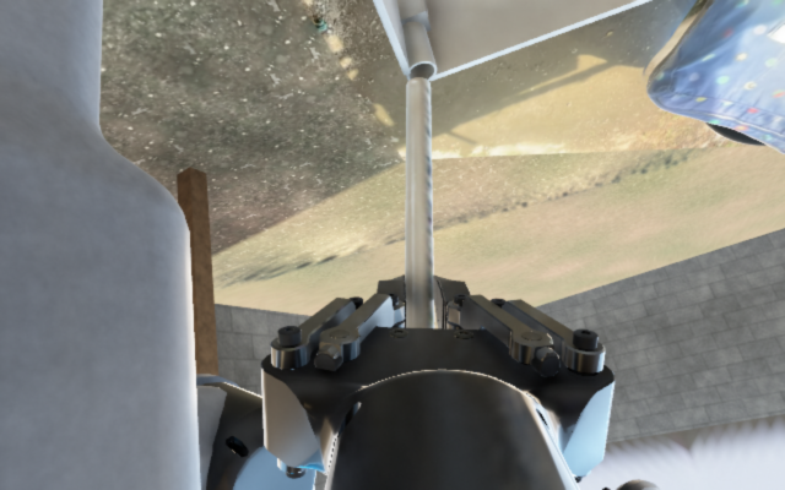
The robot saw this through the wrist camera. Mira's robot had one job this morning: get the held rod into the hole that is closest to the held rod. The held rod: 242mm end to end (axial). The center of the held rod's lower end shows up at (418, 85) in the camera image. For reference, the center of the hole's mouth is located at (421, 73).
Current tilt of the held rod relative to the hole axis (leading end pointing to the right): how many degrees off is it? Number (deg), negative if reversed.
12

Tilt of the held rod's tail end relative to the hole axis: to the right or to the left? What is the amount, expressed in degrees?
12° left

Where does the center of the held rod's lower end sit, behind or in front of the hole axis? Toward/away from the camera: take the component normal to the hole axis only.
behind

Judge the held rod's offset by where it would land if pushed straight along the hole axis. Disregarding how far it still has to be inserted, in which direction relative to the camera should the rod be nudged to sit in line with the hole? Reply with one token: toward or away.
toward
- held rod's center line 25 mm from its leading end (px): (418, 120)
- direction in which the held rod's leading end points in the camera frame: [0.02, -0.93, 0.36]
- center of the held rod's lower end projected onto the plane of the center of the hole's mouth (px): (417, 80)
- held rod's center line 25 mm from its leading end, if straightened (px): (427, 120)
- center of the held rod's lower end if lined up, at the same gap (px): (422, 77)
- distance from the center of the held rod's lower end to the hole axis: 0.0064 m
